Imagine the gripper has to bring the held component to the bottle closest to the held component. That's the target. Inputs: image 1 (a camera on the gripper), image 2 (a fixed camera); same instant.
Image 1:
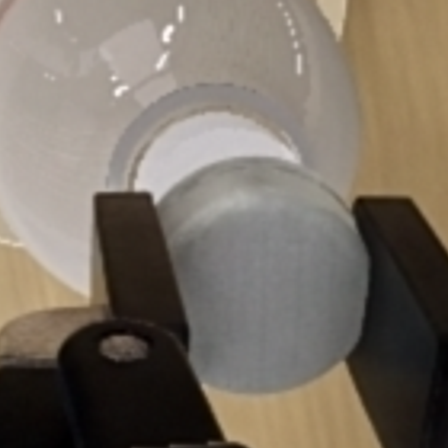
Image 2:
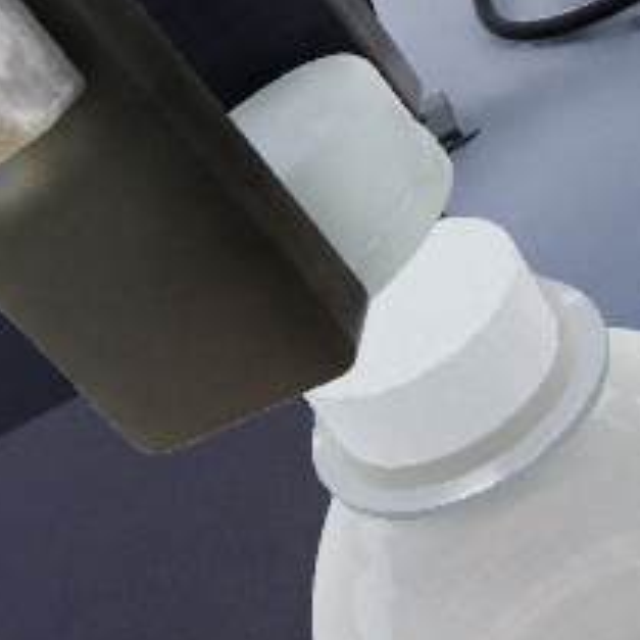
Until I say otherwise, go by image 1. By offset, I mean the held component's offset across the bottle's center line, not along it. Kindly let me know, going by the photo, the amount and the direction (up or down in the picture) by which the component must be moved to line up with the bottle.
Up, 3.9 mm

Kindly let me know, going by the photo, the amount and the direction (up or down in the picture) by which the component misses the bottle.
Down, 3.9 mm

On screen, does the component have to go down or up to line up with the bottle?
Up

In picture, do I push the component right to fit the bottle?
No

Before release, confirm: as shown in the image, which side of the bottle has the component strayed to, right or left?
Right

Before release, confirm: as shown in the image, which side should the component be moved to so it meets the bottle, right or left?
Left

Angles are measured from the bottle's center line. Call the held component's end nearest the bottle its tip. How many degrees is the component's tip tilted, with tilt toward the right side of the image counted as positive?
3°

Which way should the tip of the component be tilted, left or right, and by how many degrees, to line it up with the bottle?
Left, 3 degrees

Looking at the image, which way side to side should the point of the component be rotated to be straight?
Left

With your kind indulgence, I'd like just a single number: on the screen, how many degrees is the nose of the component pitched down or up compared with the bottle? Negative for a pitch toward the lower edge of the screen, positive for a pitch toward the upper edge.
+8°

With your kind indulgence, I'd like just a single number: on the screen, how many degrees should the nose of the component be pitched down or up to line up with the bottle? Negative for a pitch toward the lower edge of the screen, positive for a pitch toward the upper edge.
-8°

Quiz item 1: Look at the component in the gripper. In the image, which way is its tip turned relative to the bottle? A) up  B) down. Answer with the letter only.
A
